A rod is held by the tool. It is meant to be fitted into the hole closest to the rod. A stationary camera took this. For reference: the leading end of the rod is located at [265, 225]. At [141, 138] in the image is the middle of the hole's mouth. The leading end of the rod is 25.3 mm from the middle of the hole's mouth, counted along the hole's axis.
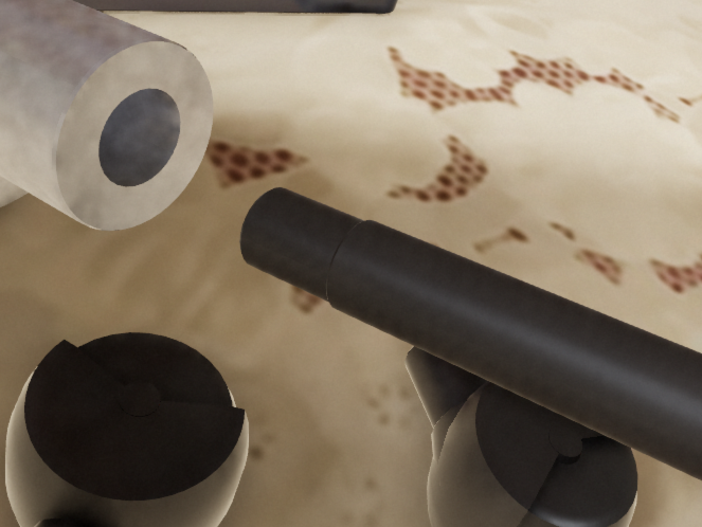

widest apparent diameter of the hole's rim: 104 px
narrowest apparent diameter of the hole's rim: 73 px
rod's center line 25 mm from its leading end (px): [404, 286]
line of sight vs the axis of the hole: 47°
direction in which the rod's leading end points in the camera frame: [-0.84, -0.32, 0.45]
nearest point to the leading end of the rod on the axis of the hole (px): [258, 195]
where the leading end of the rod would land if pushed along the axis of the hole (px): [151, 167]
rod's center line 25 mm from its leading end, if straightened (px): [399, 294]

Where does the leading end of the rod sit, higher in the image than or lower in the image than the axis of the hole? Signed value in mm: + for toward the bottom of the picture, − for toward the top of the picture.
3.5

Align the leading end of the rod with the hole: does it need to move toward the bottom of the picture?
no

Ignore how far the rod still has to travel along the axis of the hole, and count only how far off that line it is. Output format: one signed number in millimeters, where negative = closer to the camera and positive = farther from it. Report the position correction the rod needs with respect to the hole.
-5.3

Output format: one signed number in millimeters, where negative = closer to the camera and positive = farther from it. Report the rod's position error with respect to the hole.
5.3

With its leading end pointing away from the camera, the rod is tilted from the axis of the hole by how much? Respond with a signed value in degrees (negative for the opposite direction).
-1
